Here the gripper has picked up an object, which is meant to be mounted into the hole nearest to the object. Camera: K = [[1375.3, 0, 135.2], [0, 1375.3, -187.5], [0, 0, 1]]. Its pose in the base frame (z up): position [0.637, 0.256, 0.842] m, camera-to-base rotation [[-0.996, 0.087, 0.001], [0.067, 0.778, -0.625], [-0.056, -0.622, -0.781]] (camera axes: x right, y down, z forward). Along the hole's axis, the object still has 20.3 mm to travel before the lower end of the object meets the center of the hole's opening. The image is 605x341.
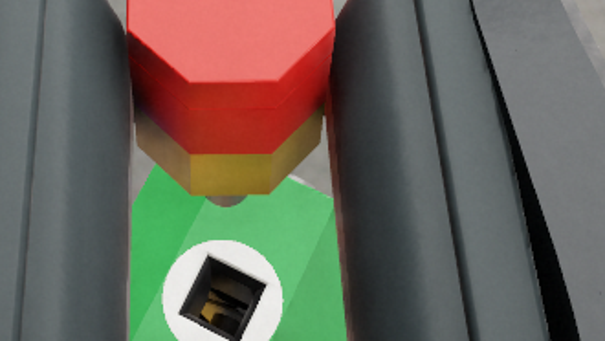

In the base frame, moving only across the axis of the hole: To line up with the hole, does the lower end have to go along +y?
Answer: Yes
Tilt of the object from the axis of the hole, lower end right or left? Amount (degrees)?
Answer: Left, 0.7°
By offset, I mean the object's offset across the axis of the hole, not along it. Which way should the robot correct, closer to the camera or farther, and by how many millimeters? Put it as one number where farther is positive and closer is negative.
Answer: -3.5 mm
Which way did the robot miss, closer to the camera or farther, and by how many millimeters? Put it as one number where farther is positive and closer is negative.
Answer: +3.5 mm
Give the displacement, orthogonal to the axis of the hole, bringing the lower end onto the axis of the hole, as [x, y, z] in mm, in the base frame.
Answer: [0.8, 3.5, 0.0]
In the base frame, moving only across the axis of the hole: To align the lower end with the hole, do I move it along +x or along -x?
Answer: +x
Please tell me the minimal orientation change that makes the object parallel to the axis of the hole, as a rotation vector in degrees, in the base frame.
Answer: [-1, 1, 0]
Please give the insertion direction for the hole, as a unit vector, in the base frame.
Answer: [0.00, 0.00, -1.00]
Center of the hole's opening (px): [222, 298]
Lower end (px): [225, 191]
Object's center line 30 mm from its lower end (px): [228, 36]
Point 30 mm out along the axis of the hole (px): [220, 184]
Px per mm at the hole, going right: 9.2
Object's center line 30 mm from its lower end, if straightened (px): [223, 41]
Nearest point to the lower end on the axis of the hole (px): [221, 225]
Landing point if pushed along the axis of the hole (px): [226, 266]
